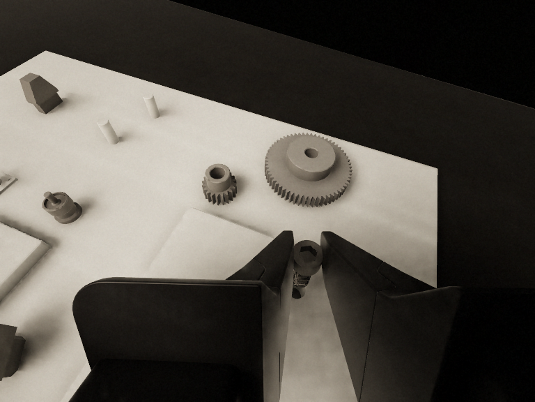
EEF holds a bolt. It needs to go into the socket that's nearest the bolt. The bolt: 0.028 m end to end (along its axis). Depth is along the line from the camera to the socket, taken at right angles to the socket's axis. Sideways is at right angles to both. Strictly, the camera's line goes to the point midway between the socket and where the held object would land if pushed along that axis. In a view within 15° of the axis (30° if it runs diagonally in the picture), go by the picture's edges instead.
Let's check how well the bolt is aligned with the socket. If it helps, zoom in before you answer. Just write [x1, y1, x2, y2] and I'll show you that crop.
[250, 230, 350, 330]
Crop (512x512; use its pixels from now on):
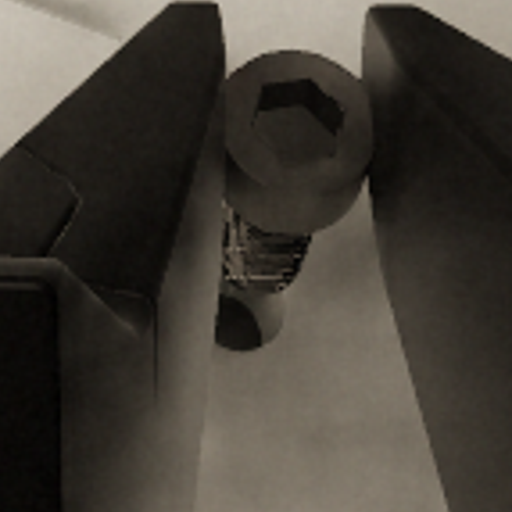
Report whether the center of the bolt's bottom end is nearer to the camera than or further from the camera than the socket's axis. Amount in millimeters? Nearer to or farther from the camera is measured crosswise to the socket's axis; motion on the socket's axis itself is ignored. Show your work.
Bottom at (258,252), socket at (239,302)
Gap along the axis ≈ 8.9 mm
Pushed straight in, it lands at (243,278)
Its miss has a component of 22.1 px further from the camera
Scale that way ≈ 9.76 px/mm
Offset = 22.1 / 9.76 = 2.3 mm
Final answer: further, 2.3 mm
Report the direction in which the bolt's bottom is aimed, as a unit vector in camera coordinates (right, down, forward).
[-0.01, 0.61, 0.79]
